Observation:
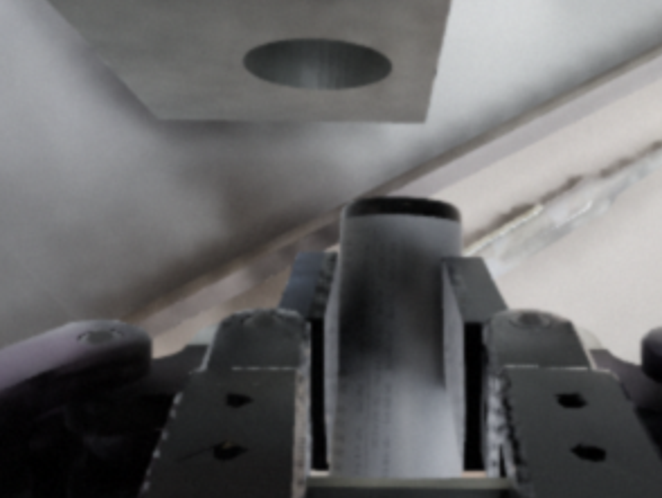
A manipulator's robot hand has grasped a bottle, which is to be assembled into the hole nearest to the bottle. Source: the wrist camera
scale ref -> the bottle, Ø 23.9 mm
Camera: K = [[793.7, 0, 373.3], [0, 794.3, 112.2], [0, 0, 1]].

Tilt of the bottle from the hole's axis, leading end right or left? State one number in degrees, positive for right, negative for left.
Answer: 1.0

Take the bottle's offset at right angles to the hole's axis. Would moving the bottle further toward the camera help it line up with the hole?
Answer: Yes

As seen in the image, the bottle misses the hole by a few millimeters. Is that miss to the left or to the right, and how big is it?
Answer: To the right, 17.2 mm

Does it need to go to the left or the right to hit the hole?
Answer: left
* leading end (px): (402,205)
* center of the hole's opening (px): (317,66)
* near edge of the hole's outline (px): (314,38)
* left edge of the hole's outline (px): (243,64)
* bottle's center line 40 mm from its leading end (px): (396,423)
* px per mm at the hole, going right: 5.1
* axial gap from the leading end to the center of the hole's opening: 0.0258 m
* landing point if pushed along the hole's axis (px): (403,80)
